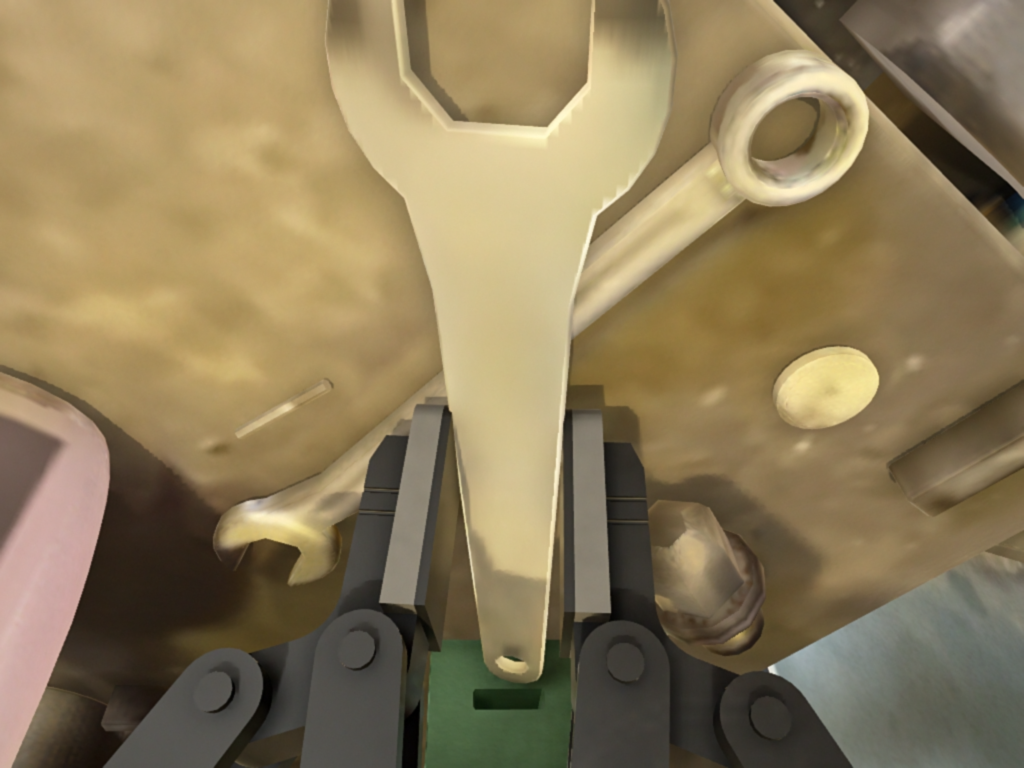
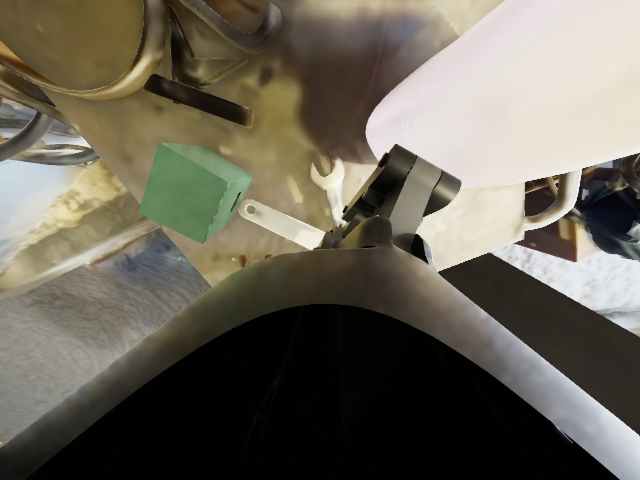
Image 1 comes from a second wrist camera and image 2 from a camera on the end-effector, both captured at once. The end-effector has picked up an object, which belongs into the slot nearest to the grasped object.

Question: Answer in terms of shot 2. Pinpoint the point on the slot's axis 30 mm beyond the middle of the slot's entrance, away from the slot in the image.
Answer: (272, 223)

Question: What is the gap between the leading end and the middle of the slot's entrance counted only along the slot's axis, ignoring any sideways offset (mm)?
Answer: 1 mm

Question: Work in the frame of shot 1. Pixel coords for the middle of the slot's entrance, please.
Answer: (509, 699)

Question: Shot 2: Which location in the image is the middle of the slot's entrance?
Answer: (235, 202)

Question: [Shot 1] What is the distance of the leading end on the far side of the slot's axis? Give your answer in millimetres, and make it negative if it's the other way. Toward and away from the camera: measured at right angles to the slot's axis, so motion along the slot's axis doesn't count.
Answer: +5

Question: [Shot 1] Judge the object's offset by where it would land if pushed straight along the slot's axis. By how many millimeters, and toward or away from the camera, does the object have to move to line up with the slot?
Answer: 5 mm toward the camera.

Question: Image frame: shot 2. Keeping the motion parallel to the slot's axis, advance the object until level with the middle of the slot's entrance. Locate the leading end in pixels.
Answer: (236, 203)

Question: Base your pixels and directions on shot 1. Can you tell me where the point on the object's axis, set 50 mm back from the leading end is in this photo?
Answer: (510, 566)

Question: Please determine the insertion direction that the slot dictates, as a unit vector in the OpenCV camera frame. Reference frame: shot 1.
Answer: [-0.06, 0.74, 0.67]

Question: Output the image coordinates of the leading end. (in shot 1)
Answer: (513, 677)

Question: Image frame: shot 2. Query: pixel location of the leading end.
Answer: (238, 203)

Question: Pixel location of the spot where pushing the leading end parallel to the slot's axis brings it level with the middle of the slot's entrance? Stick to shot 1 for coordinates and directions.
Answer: (513, 679)

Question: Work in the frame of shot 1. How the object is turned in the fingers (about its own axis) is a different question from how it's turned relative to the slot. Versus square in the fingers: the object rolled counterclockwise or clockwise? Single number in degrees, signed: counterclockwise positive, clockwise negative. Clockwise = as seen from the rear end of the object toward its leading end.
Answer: -9

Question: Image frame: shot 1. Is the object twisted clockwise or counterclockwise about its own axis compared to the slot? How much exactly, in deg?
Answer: Clockwise, 14°

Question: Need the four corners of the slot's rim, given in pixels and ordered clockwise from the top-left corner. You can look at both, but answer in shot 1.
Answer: (473, 688), (544, 688), (545, 709), (472, 709)
